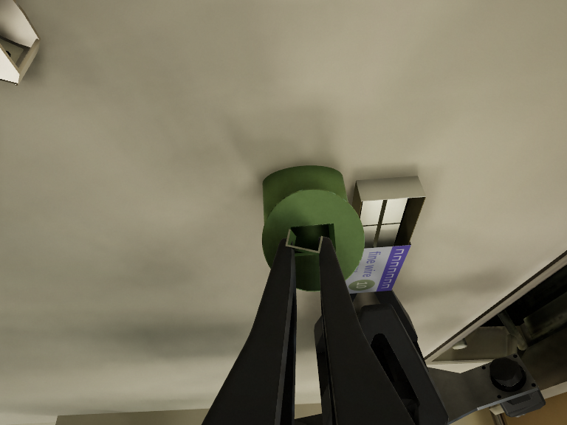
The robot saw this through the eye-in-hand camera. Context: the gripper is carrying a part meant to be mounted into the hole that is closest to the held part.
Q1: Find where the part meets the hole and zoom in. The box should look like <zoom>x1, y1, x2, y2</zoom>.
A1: <zoom>280, 190, 380, 290</zoom>
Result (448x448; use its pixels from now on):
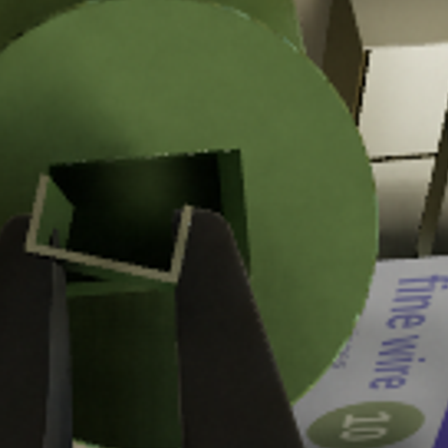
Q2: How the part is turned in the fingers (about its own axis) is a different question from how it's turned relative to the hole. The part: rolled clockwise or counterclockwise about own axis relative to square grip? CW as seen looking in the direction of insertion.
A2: clockwise
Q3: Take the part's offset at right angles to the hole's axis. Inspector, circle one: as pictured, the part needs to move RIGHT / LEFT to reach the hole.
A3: Right
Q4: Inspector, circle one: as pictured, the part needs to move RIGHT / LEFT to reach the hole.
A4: Right
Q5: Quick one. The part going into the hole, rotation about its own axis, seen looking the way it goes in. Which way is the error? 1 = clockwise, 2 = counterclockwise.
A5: 1
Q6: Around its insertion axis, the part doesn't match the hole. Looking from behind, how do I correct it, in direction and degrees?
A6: Counter-clockwise by 17°
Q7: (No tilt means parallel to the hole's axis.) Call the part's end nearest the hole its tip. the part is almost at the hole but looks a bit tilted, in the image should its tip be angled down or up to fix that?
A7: its tip should be angled up.
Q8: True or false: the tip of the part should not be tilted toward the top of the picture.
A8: False
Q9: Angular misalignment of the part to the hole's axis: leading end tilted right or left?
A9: right
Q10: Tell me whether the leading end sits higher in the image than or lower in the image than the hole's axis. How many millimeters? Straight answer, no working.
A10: lower, 1.9 mm
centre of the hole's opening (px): (150,223)
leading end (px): (121,250)
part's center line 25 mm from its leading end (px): (108,228)
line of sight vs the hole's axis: 5°
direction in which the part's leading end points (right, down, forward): [0.09, 0.14, 0.99]
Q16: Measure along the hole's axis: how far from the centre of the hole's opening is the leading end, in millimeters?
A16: Hard to tell from nearly end-on: roughly 0 to 6 mm. A look from the side would help.
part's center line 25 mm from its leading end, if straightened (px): (146,268)
